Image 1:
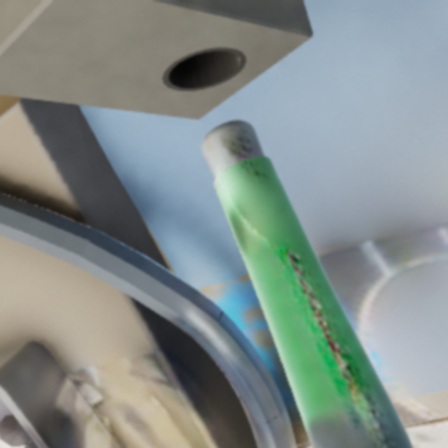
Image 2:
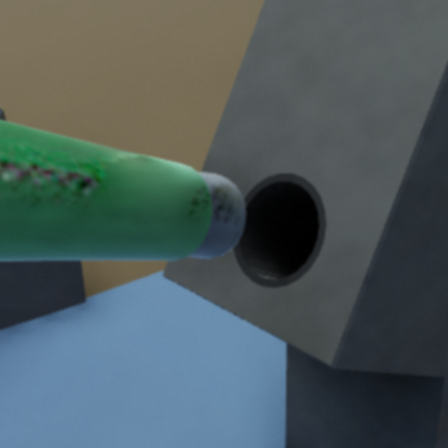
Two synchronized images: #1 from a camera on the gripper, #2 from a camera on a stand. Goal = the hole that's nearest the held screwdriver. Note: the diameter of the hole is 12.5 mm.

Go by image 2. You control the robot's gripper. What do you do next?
Tilt the held screwdriver's tail end 6° toward the top of the picture and 6° to the far side, pivoting on its leading end. Then guide it straight in.
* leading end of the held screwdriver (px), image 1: (224, 131)
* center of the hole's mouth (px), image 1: (204, 70)
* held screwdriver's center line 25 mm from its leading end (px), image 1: (282, 263)
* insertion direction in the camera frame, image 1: [-0.25, -0.95, 0.17]
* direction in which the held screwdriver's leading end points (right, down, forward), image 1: [-0.39, -0.90, 0.18]
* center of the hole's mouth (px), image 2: (277, 229)
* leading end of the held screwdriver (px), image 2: (218, 217)
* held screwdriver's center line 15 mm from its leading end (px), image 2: (127, 207)
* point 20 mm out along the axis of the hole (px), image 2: (165, 197)
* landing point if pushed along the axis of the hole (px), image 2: (278, 234)
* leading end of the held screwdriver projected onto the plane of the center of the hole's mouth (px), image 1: (207, 69)
